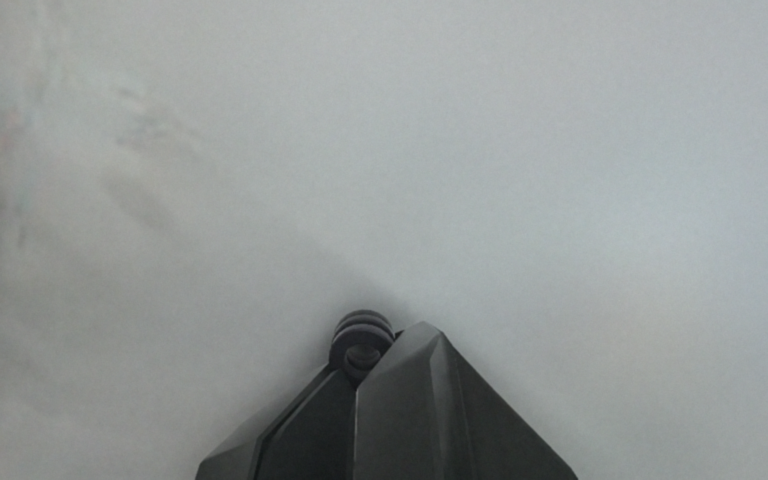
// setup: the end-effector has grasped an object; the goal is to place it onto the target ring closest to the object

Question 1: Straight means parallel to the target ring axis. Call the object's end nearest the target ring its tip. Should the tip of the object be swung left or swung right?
It should be swung left.
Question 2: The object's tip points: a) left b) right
b
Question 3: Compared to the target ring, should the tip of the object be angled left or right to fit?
Left.
